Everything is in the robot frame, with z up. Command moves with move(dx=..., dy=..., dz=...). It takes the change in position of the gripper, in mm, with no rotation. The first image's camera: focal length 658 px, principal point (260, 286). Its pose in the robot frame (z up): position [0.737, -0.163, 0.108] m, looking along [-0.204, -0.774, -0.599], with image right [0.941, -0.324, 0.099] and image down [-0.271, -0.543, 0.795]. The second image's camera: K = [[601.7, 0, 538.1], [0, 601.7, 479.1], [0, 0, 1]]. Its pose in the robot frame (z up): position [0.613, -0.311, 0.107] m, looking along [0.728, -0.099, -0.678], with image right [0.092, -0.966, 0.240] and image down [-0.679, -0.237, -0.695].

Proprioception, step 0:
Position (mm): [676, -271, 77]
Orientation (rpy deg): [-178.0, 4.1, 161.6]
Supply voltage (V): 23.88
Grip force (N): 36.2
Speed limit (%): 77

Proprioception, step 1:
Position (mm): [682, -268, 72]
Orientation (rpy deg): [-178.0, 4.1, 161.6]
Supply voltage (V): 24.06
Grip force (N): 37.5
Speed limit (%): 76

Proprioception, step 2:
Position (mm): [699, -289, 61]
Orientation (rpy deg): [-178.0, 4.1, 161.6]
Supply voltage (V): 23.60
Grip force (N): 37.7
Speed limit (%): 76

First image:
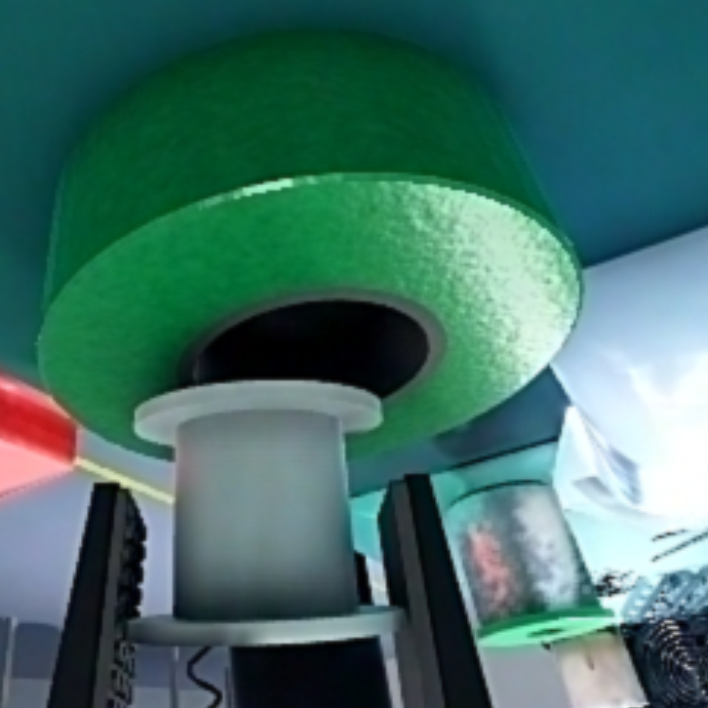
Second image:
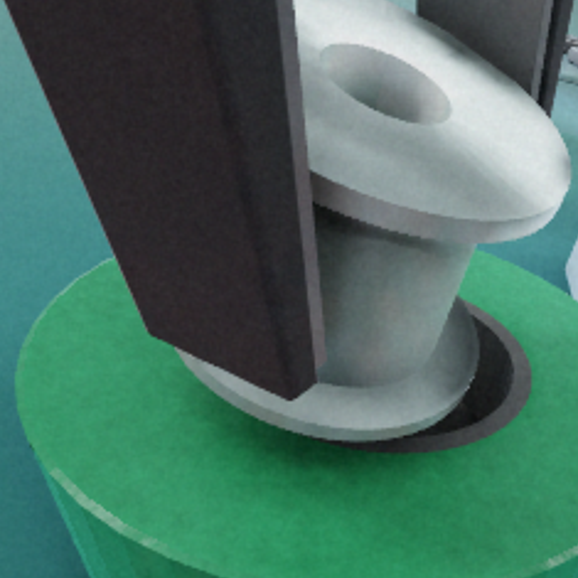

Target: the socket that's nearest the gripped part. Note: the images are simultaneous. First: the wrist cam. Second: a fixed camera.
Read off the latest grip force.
37.7 N

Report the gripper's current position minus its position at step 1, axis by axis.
[17, -21, -11]
